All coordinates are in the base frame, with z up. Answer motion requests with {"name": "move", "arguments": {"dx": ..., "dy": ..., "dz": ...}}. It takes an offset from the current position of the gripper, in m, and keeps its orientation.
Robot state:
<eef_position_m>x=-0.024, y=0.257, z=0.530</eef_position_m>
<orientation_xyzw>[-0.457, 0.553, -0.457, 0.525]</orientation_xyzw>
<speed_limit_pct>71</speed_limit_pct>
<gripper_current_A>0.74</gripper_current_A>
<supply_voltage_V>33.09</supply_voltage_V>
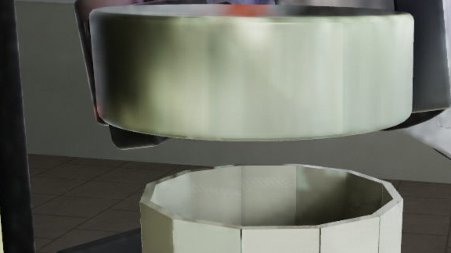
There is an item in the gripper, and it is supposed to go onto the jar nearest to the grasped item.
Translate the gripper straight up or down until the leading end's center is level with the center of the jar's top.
{"name": "move", "arguments": {"dx": 0.000, "dy": 0.000, "dz": -0.012}}
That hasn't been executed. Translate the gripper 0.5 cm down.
{"name": "move", "arguments": {"dx": 0.000, "dy": 0.000, "dz": -0.005}}
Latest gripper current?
0.74 A
